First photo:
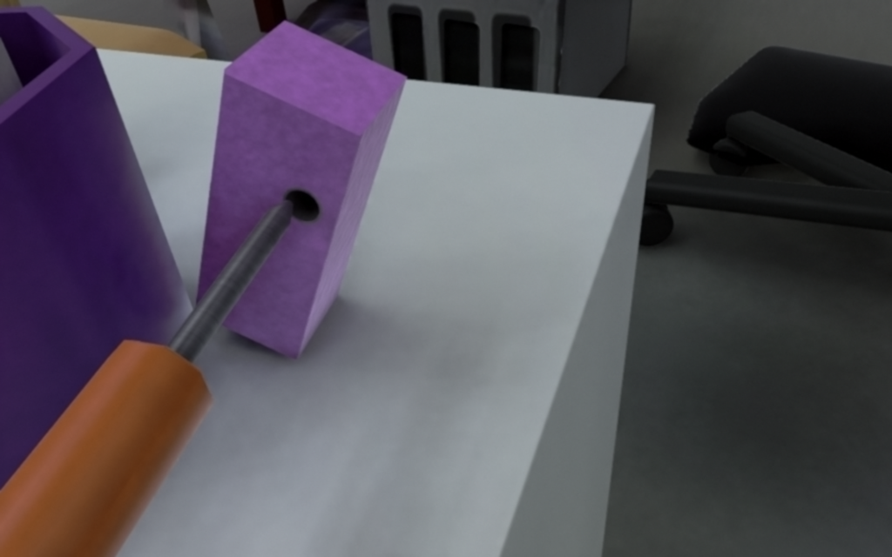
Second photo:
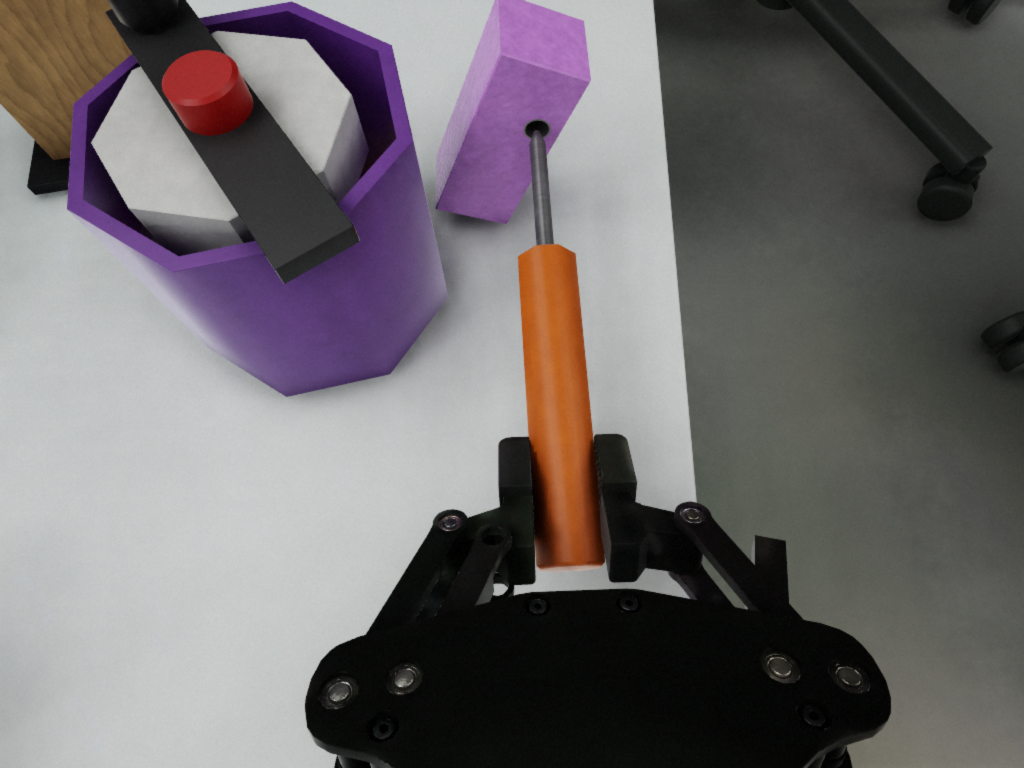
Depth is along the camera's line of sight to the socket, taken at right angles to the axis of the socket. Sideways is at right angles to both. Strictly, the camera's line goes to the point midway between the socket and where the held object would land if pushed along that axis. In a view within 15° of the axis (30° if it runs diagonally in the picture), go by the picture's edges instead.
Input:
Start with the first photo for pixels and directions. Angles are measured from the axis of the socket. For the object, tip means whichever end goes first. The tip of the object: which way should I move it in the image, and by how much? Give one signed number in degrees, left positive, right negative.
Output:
-2.5°

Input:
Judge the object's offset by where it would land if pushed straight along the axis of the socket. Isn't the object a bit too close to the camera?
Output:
Yes

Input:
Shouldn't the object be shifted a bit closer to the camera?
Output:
No

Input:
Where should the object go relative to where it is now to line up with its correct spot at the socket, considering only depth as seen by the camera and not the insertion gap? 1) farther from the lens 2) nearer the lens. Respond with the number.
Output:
1

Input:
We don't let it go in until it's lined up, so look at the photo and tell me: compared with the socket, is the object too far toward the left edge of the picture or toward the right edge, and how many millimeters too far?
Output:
Toward the left edge, 2.3 mm

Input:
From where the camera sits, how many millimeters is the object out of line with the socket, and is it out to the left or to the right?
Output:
2.3 mm, to the left

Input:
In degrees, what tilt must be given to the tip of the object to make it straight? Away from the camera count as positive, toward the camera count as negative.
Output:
+2.0°
